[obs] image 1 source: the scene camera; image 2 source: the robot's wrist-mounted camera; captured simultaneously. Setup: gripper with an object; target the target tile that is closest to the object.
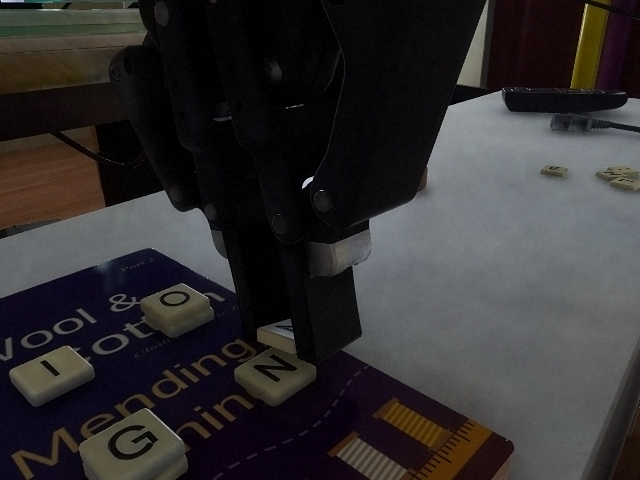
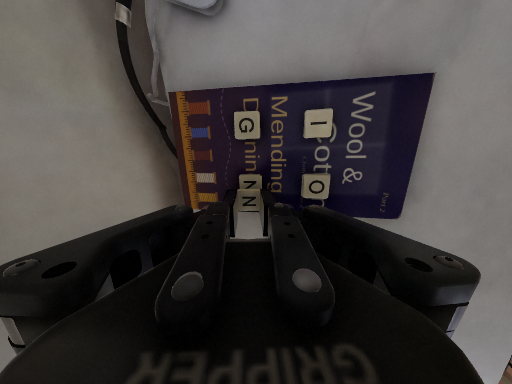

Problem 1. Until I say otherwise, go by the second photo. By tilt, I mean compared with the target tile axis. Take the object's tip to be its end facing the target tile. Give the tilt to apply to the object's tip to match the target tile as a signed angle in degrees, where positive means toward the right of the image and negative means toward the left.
+12°
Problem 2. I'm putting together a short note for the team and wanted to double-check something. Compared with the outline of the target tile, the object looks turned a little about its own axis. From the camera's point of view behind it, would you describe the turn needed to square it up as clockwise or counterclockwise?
Counterclockwise
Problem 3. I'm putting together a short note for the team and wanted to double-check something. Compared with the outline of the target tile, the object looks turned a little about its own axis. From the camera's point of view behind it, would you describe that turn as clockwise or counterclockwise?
Clockwise
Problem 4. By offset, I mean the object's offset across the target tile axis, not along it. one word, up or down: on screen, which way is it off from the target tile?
down
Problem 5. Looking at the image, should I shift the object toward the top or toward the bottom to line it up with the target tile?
Shift it toward the top of the image.
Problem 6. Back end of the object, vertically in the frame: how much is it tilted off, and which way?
10°, down
